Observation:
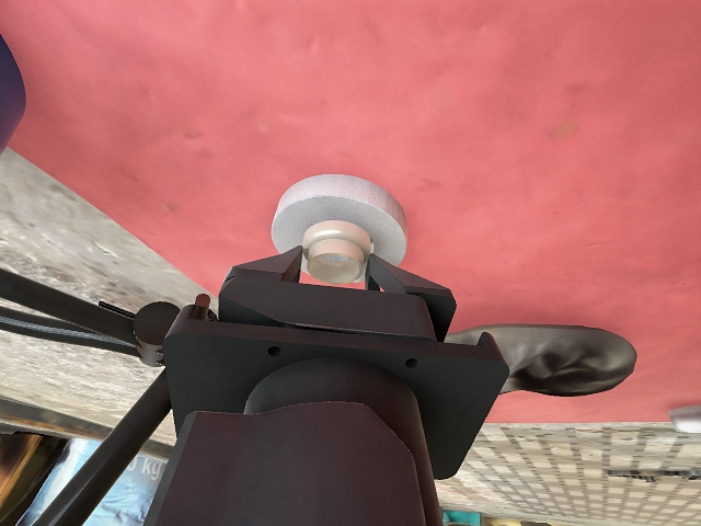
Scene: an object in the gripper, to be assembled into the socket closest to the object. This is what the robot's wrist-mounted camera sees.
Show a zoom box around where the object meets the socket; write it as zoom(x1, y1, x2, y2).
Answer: zoom(280, 140, 430, 290)
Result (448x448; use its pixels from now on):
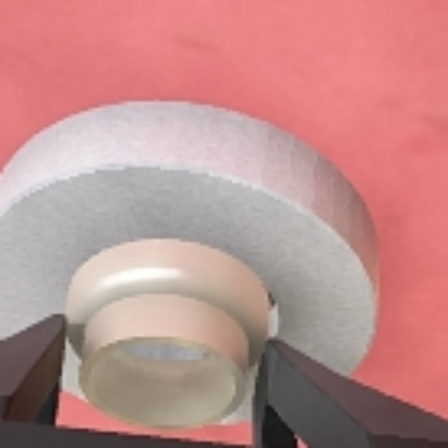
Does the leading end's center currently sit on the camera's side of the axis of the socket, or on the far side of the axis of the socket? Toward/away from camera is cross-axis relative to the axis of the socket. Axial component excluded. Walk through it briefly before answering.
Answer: Leading end at (168, 306), socket at (172, 314)
Gap along the axis ≈ 8.7 mm
Pushed straight in, it lands at (175, 272)
Its miss has a component of 42.0 px towards the camera
Scale that way ≈ 3.23 px/mm
Offset = 42.0 / 3.23 = 13.0 mm
Final answer: camera's side
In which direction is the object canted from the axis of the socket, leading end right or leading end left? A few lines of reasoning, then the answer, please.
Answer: Leading end at (168, 306)
10 mm back along its center line: (165, 349)
If it were straight, that would be at (161, 349)
The difference has a component of 4.1 px right
At about 5.49 px/mm, that's 4.1 / 5.49 = 0.7 mm
Its rear end leans asin(0.7 / 10) = 4° that way, so its leading end points left
Final answer: left
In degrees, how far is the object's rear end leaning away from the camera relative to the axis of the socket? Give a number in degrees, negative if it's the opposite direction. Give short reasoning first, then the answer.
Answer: If it were straight, the object would be seen about 51° from end-on
It's seen about 52° from end-on
Its rear end leans 52 - 51 = 1° away from the camera, so its leading end points towards the camera
Final answer: 1
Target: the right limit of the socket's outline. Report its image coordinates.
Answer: (277, 332)
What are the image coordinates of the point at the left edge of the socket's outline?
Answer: (67, 295)
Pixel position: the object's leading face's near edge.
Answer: (180, 240)
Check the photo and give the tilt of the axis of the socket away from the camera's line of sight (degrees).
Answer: 52
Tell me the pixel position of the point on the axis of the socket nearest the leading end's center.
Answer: (166, 348)
